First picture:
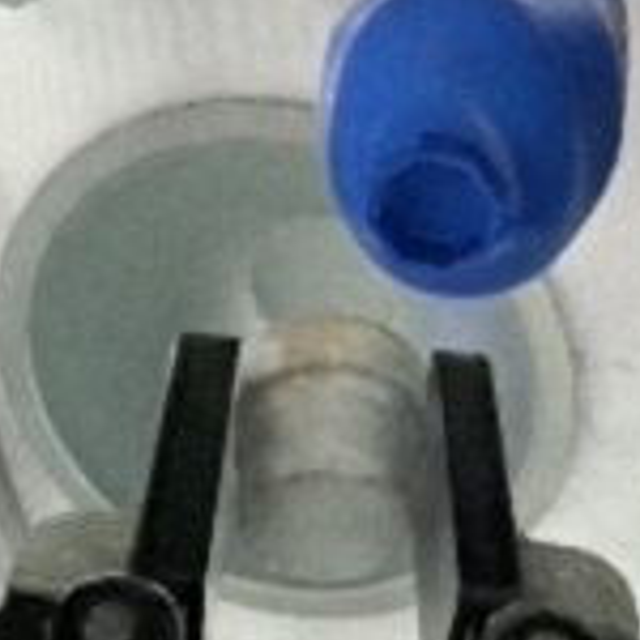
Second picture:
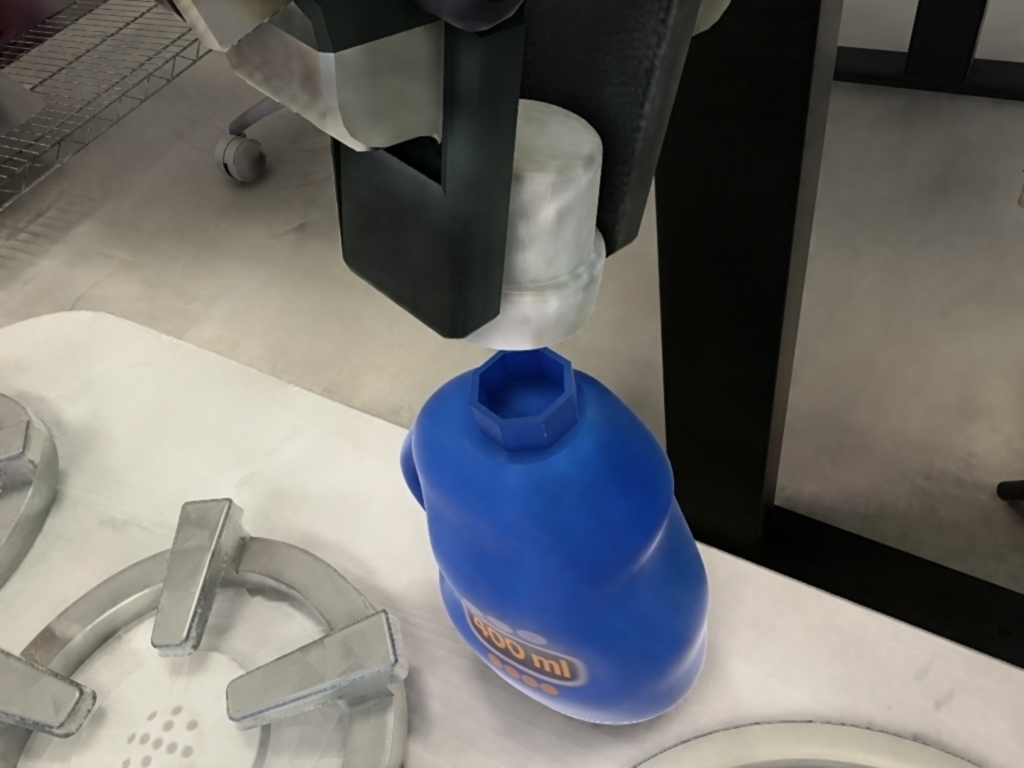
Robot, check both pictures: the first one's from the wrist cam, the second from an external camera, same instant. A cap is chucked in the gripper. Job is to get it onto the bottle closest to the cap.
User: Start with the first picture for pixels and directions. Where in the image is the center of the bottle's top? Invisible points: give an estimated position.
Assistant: [433, 215]
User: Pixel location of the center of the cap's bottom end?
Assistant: [328, 389]
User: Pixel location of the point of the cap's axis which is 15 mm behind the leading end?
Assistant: [325, 475]
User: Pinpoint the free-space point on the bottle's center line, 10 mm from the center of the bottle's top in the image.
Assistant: [421, 244]
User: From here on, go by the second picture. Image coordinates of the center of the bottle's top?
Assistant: [521, 382]
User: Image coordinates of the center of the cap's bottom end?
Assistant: [506, 291]
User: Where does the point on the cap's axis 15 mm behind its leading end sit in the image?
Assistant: [515, 196]
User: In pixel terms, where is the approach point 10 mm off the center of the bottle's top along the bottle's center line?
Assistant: [511, 345]
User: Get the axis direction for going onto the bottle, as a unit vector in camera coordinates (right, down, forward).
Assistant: [0.17, 0.64, 0.75]
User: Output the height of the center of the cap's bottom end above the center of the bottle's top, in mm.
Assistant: 33 mm
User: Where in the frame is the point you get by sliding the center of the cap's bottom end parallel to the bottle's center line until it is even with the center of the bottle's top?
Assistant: [540, 433]
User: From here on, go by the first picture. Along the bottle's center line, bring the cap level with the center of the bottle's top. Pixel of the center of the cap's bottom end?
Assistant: [380, 272]
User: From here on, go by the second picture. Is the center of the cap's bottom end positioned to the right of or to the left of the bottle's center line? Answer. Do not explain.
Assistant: Right
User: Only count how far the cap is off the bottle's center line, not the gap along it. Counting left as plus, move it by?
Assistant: 1 mm
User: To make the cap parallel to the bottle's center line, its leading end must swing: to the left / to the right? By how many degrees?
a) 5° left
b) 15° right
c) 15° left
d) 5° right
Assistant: b
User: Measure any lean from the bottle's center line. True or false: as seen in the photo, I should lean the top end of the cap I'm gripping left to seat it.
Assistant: True
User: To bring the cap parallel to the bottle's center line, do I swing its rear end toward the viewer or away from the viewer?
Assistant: Toward
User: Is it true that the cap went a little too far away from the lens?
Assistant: No
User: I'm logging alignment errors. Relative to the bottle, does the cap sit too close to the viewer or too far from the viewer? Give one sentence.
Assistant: It sits too close to the viewer.
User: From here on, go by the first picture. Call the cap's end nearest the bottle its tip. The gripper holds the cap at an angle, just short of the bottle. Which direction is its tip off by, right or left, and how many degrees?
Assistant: Left, 14 degrees
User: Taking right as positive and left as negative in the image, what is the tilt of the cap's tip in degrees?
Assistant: -14°
